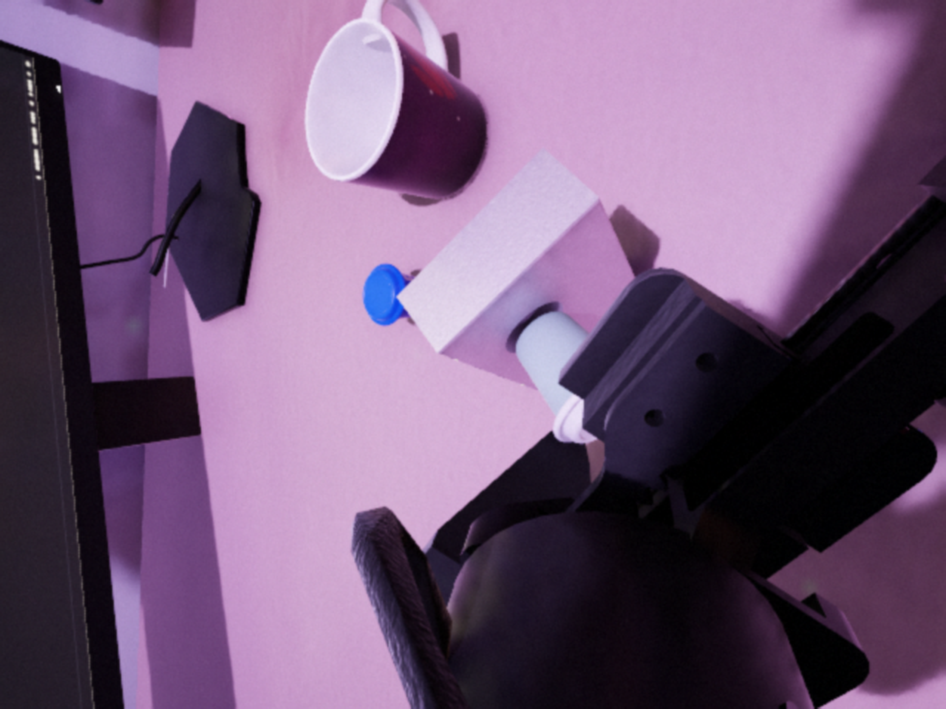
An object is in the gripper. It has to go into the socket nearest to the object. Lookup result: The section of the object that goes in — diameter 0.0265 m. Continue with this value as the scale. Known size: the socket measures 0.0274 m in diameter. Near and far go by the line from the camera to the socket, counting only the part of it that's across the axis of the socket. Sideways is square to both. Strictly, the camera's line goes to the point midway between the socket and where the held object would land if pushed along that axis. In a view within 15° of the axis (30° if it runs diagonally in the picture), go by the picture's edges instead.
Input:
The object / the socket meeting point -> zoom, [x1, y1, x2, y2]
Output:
[470, 240, 620, 390]
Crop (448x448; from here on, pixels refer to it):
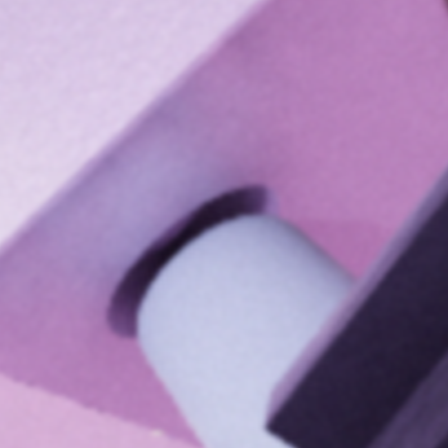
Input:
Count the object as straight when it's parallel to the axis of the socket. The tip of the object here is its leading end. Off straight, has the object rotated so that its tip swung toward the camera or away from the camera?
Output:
Away from the camera
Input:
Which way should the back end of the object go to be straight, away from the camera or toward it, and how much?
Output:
Away from the camera, 9 degrees.
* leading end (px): [213, 283]
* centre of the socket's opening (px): [194, 264]
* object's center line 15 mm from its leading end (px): [283, 362]
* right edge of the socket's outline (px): [276, 194]
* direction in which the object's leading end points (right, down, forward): [-0.49, -0.67, 0.56]
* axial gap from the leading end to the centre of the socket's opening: 3.8 mm
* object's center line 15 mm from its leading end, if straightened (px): [288, 368]
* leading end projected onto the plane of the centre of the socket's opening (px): [195, 262]
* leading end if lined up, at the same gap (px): [212, 284]
